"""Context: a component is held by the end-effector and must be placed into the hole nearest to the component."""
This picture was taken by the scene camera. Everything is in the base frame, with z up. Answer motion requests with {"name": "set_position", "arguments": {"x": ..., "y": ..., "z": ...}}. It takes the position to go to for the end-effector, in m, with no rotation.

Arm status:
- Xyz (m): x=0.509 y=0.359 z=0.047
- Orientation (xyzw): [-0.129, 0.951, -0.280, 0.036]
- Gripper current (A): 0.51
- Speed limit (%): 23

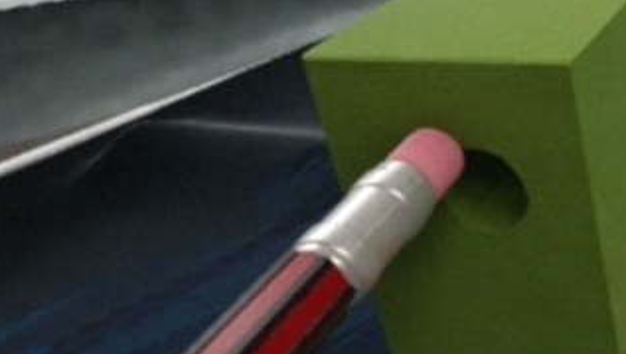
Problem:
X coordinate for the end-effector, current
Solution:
0.509 m
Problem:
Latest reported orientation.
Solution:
[-0.129, 0.951, -0.280, 0.036]
